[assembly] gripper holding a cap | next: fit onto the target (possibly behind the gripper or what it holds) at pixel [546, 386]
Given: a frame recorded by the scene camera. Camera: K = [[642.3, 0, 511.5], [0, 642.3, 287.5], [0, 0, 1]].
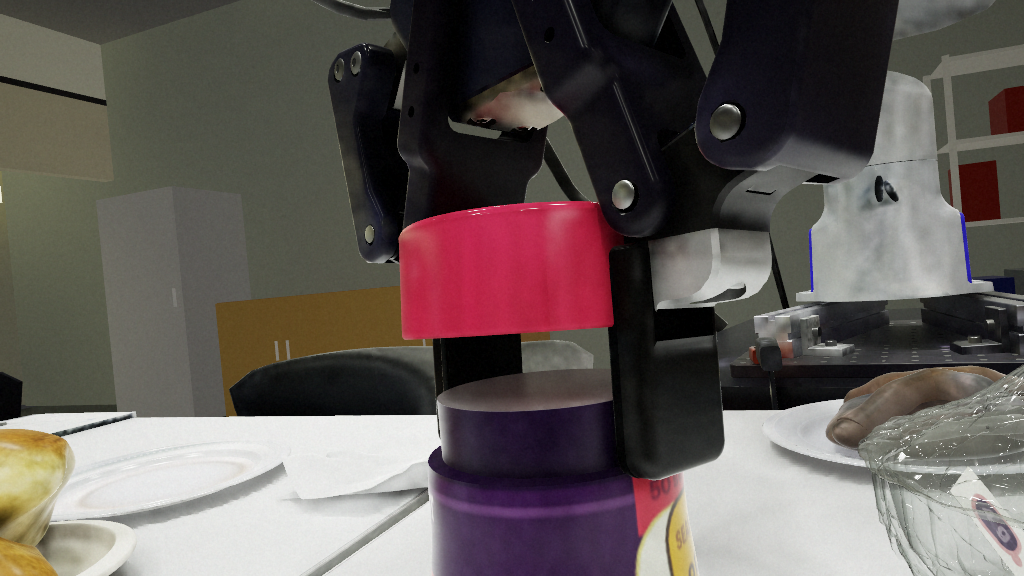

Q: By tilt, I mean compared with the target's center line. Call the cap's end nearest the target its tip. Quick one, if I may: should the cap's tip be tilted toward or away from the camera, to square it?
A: Away
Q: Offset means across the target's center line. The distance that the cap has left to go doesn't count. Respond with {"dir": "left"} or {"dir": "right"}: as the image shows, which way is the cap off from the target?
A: {"dir": "left"}
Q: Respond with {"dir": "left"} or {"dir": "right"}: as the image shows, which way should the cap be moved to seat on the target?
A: {"dir": "right"}
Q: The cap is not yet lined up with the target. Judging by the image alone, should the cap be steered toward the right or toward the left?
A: Toward the right
